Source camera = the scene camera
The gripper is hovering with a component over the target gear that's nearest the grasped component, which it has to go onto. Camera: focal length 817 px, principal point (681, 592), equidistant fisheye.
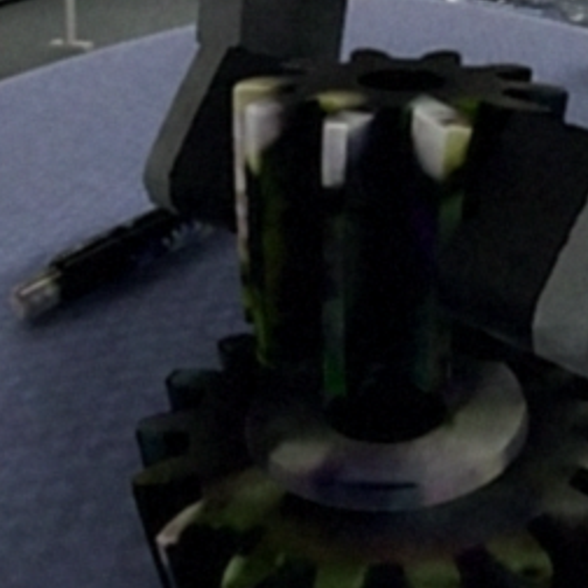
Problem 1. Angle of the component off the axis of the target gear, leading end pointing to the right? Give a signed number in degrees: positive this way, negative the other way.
0
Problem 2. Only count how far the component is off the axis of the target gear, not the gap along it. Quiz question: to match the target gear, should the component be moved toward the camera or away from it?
Toward it
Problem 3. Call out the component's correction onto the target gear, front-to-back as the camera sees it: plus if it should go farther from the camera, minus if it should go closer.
-11.1 mm
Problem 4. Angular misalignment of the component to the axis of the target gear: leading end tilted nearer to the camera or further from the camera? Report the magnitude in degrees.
further, 1 deg
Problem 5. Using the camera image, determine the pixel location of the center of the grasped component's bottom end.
(388, 315)
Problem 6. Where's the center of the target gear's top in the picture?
(386, 397)
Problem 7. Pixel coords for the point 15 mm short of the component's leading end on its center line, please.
(394, 180)
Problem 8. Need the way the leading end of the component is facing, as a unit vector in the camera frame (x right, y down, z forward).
[-0.23, 0.65, 0.72]
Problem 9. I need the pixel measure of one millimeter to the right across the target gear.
10.5
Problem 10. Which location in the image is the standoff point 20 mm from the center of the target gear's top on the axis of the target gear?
(392, 198)
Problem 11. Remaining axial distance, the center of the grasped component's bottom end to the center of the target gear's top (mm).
2.5 mm
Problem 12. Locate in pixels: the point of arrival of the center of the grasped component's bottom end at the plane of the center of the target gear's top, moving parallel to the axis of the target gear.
(388, 336)
